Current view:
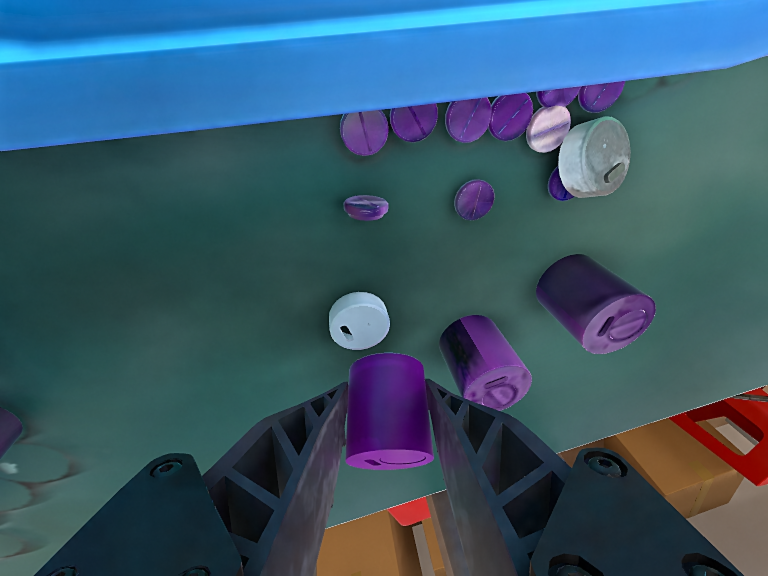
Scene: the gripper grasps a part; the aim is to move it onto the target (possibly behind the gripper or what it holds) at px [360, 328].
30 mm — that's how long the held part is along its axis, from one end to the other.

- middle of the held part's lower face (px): (386, 370)
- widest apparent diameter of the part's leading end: 74 px
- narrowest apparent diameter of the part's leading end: 33 px
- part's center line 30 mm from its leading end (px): (389, 460)
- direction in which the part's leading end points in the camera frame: [-0.03, -0.77, 0.64]
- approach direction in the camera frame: [-0.18, -0.54, 0.82]
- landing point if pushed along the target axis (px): (380, 346)
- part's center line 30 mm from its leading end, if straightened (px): (405, 447)
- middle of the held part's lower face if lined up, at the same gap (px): (365, 351)
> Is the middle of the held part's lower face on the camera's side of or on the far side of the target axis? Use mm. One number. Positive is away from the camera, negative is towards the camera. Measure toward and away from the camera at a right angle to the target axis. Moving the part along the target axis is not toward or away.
+11.8
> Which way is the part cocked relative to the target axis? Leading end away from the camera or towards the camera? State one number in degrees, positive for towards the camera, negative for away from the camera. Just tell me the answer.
+16
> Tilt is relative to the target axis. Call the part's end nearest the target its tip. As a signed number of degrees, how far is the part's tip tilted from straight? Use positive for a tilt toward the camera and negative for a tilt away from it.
+16°
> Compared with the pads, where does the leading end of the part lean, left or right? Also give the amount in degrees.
left, 1°
